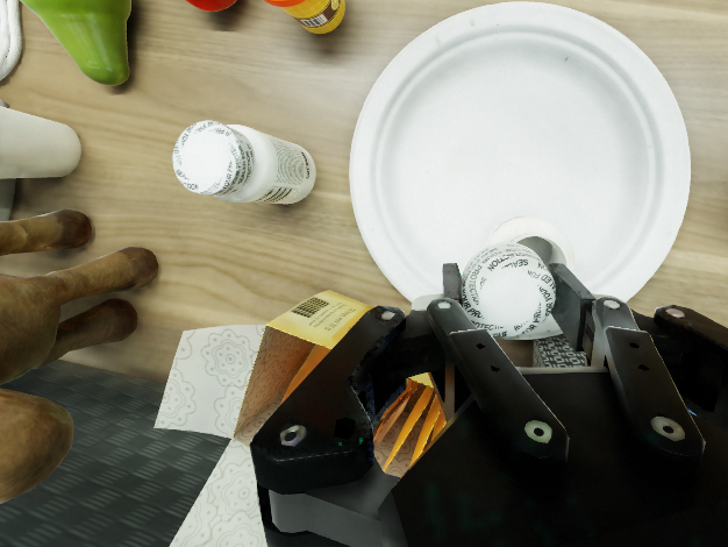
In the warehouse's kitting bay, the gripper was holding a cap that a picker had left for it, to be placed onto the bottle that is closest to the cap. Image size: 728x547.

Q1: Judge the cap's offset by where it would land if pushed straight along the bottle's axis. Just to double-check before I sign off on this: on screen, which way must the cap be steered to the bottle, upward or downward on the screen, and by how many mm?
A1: Upward, 5 mm
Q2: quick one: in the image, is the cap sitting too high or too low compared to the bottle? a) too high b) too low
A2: b
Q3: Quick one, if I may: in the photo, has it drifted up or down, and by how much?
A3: Down, 5 mm
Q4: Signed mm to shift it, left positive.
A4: -15 mm
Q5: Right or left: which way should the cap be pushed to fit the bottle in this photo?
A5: It should be pushed to the right.
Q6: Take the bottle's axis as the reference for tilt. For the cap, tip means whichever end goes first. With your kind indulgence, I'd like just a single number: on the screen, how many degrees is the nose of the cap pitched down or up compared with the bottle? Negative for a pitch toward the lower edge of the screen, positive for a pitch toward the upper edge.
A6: +18°
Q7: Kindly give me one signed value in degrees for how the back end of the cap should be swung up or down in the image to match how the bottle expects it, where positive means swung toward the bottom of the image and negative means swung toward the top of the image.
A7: -18°
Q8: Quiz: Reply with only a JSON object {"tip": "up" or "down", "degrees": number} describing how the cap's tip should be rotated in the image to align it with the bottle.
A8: {"tip": "down", "degrees": 18}
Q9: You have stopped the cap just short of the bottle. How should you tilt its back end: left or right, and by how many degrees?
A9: Left, 7°
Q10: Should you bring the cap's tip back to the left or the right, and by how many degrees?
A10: The right, 7°
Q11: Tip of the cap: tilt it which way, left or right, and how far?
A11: 7° to the right
